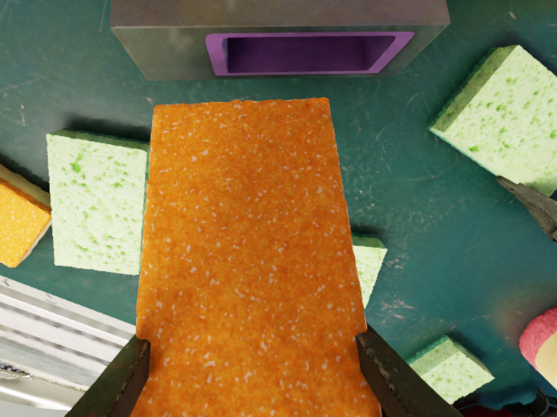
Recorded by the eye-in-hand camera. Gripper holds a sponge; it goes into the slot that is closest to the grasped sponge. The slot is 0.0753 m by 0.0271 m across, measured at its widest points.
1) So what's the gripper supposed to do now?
Swing the sponge's back end 8° further from the camera, pivoting on its leading end. Shift the sponge 29 mm to the right and 9 mm further from the camera. Then slide it straight in.

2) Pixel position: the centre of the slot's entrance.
x=303, y=56

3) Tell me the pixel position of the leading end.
x=242, y=112

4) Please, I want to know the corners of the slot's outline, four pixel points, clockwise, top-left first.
x=221, y=37, x=398, y=35, x=369, y=70, x=226, y=72

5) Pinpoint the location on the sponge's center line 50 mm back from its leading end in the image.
x=247, y=233

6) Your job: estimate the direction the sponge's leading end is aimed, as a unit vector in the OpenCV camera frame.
[-0.05, -0.94, 0.33]

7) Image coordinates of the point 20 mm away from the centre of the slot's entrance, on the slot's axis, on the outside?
x=306, y=95

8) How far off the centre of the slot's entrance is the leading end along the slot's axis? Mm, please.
30 mm

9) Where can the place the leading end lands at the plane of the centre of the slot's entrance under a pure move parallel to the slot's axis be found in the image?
x=240, y=49

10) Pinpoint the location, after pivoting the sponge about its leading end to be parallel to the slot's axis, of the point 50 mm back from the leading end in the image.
x=245, y=233
